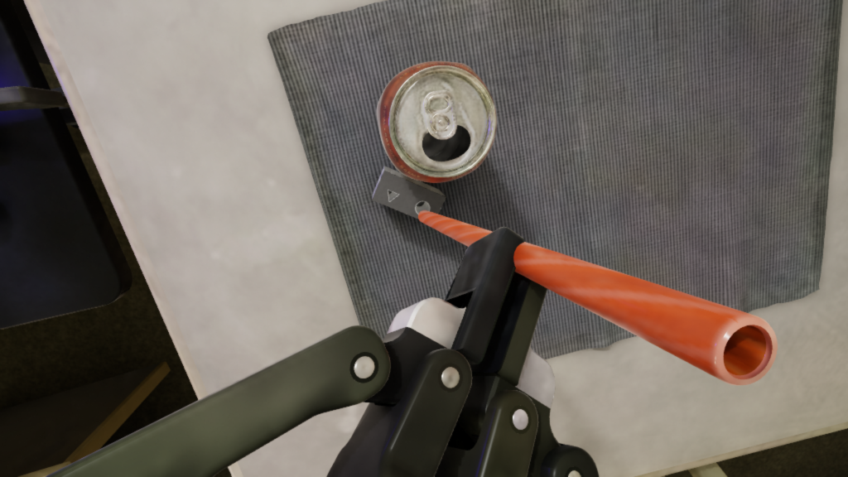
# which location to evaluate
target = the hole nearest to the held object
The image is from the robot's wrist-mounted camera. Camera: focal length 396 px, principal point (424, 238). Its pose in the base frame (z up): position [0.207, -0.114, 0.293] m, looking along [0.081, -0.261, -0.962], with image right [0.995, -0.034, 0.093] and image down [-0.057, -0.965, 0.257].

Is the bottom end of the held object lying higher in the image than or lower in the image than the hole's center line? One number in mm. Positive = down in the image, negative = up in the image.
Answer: 0.8

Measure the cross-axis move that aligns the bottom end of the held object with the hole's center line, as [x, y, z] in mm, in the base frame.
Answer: [1.2, 0.8, 0.0]

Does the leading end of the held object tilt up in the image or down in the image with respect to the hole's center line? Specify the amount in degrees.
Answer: 8 degrees down

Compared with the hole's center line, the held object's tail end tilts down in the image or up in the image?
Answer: Up

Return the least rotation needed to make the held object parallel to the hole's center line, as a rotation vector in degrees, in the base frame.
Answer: [8, -4, 0]

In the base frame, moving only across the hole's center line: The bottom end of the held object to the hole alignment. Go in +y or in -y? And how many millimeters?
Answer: 0.8 mm +y

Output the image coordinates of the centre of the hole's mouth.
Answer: (422, 208)

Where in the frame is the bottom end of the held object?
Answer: (424, 216)

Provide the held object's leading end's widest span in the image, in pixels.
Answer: 13

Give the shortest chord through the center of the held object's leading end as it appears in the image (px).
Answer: 12

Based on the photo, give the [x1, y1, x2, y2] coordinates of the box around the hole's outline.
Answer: [415, 201, 429, 215]

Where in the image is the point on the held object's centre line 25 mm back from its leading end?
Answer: (430, 219)

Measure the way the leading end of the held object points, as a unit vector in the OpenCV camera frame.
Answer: [-0.16, -0.12, 0.98]

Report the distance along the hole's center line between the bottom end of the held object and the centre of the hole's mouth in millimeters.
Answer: Hard to tell when looking along the axis: probably 0 to 29 mm. A side view would help.

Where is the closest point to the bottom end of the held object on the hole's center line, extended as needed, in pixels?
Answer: (426, 215)

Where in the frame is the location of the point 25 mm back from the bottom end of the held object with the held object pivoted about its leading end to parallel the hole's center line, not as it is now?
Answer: (428, 224)

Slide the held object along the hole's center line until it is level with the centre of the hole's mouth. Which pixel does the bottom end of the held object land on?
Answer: (421, 209)
